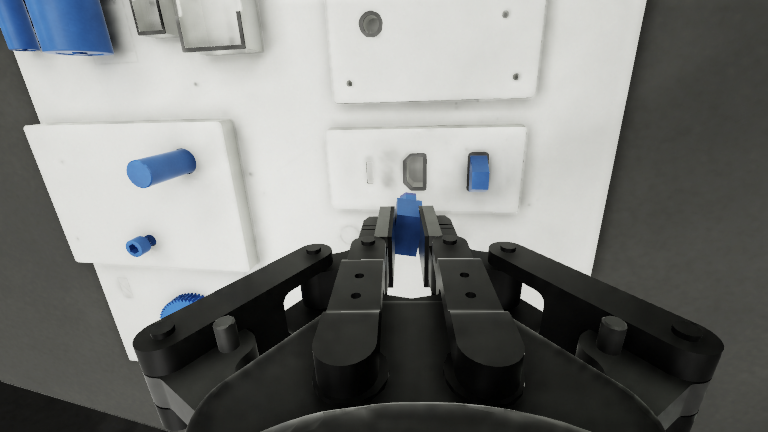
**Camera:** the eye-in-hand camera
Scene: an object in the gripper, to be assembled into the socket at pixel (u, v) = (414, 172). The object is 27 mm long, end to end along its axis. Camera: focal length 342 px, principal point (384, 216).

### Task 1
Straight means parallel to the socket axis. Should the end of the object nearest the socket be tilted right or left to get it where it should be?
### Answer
right
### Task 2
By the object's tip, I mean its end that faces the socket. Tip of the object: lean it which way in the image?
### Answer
Right
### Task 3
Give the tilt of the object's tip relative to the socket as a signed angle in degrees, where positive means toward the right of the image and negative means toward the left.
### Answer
-10°
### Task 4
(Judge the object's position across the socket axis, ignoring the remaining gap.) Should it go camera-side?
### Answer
Yes.
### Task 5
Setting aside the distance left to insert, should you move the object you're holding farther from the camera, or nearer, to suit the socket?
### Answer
Nearer
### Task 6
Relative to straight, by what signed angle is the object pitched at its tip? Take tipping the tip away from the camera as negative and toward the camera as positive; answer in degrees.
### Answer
+6°
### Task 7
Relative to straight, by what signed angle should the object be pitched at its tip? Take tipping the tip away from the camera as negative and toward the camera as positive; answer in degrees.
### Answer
-6°
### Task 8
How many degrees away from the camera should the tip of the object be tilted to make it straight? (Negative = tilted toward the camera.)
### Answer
6°
